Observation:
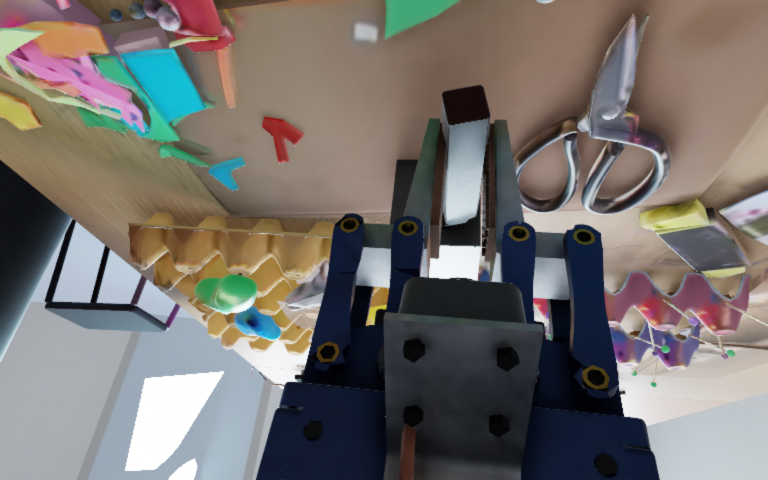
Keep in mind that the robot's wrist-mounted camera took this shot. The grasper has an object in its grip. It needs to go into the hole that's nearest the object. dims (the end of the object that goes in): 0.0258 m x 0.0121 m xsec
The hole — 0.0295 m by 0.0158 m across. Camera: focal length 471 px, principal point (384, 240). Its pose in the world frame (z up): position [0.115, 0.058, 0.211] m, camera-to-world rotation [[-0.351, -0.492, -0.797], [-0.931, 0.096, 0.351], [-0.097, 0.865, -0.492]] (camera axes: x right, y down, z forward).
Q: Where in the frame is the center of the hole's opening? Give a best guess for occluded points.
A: (427, 217)
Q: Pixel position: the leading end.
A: (452, 216)
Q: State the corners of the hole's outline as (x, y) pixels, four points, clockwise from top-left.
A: (404, 206), (452, 207), (451, 229), (402, 228)
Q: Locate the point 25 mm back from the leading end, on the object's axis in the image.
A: (453, 203)
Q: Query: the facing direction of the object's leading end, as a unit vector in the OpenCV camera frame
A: [0.13, 0.23, 0.96]
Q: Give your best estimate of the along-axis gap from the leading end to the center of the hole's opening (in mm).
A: 3
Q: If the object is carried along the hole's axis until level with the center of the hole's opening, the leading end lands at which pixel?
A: (452, 218)
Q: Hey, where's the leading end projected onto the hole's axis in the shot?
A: (427, 215)
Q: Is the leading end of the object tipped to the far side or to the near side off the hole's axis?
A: far side
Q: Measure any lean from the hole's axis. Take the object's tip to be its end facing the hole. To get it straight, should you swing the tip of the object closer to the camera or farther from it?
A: closer
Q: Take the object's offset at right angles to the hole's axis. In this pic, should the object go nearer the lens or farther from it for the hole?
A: Farther
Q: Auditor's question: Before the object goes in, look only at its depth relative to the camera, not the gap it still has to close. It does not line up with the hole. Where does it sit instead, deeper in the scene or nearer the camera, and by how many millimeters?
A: Nearer the camera, 2 mm
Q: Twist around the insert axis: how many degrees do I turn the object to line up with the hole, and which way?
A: 13°, clockwise
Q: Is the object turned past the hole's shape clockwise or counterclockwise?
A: counterclockwise
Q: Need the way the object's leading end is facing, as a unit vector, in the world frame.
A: [-0.93, 0.24, -0.29]
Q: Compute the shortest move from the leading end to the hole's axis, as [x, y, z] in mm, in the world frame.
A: [3.5, 15.0, -0.4]
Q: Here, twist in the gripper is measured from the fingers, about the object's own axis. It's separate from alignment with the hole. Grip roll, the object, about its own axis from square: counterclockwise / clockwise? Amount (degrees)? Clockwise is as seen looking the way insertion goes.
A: 15° counterclockwise
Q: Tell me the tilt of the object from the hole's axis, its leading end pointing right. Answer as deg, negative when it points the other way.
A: 0
